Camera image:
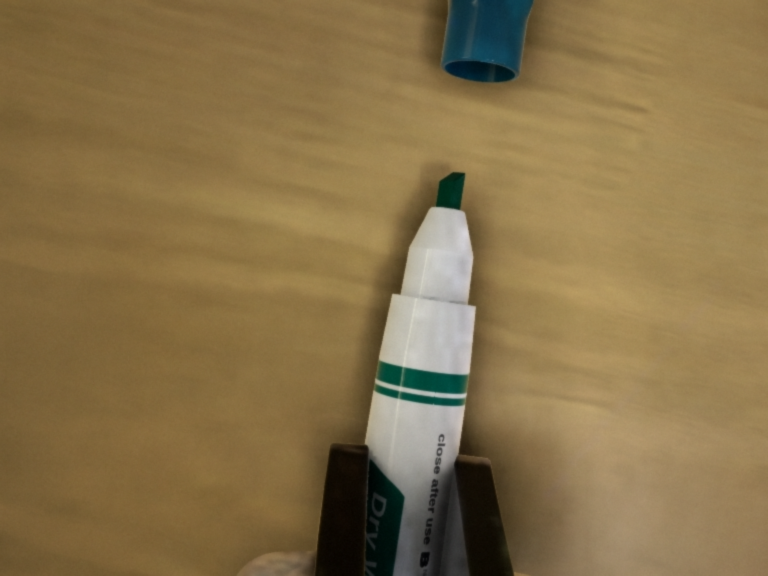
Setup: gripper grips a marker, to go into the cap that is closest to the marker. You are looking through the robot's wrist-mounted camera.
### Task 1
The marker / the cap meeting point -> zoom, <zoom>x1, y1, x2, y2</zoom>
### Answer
<zoom>310, 0, 660, 350</zoom>
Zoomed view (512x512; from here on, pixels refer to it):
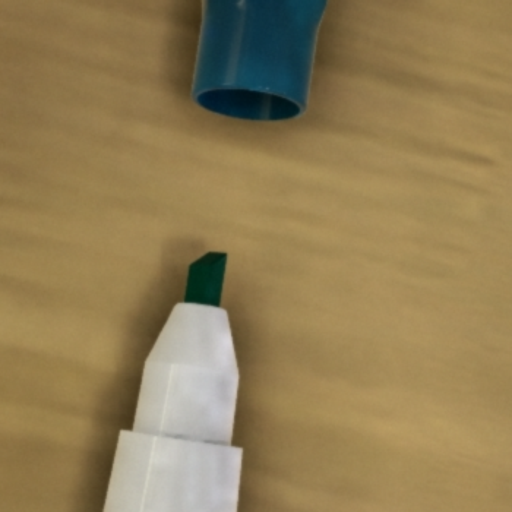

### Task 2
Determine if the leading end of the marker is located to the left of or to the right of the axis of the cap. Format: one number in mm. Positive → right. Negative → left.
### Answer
-2

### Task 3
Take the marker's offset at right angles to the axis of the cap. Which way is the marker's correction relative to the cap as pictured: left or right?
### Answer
Right

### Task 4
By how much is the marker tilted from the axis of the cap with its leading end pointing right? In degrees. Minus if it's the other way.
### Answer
0

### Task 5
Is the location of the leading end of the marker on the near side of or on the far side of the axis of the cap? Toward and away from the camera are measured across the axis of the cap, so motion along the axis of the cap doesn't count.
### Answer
Far side

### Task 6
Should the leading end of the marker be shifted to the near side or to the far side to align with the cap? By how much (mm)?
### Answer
2 mm to the near side

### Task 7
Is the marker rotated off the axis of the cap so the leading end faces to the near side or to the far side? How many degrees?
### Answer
1° to the far side
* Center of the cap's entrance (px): (248, 105)
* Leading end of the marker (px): (213, 249)
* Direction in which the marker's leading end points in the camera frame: [0.15, -0.99, 0.00]
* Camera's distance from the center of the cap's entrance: 14.9 cm
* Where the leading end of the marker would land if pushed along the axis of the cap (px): (234, 107)
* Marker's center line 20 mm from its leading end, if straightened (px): (190, 404)
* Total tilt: 1°
